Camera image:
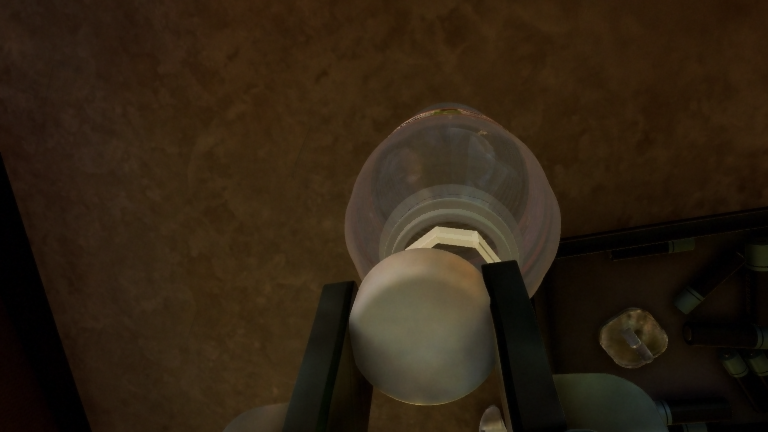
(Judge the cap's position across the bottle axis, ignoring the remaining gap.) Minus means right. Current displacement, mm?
5.0 mm
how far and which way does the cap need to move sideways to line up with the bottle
5.0 mm right
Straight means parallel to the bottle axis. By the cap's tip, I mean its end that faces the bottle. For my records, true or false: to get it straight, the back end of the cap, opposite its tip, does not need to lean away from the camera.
False
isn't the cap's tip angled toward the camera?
no
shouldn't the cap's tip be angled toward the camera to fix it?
yes
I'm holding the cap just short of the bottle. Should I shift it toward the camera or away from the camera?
I should shift it toward the camera.
